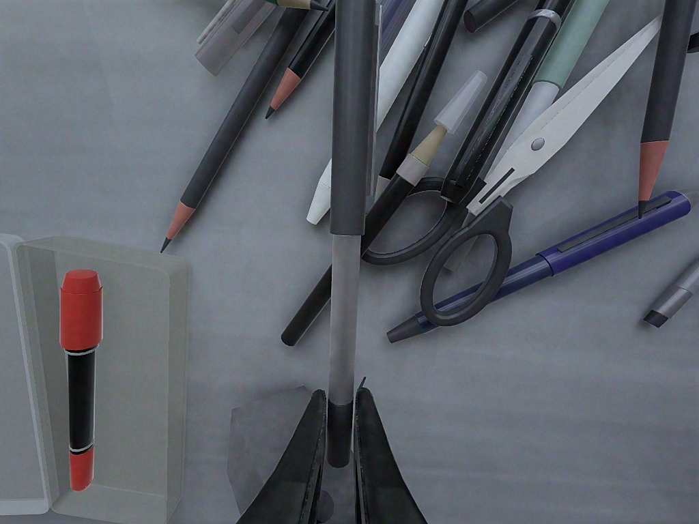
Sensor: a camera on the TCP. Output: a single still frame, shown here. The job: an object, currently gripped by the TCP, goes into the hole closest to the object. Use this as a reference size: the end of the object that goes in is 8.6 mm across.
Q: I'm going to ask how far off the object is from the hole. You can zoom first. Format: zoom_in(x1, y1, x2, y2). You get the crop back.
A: zoom_in(240, 304, 460, 524)
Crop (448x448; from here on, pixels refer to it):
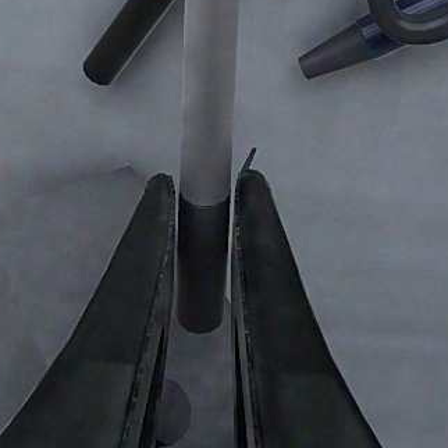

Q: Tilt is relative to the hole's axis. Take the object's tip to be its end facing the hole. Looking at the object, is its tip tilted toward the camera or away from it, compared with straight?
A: toward

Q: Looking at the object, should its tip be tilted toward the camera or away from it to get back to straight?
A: away

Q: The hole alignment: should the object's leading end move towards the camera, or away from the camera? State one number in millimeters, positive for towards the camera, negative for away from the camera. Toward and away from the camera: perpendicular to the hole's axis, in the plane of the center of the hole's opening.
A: 2.7

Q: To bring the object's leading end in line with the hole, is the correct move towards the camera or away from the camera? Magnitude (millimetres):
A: 2.7 mm towards

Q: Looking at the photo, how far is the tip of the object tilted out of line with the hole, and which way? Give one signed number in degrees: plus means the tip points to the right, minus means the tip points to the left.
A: 8.6°

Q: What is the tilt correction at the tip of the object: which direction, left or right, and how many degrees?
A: Left, 8.6°
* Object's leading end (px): x=200, y=312
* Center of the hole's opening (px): x=159, y=410
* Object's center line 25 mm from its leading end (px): x=205, y=181
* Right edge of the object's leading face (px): x=225, y=316
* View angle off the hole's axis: 33.7 degrees
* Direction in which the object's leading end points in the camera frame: [-0.04, 0.98, 0.20]
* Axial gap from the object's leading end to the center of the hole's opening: 20.7 mm
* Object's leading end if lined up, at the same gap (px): x=178, y=321
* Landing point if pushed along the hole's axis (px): x=181, y=399
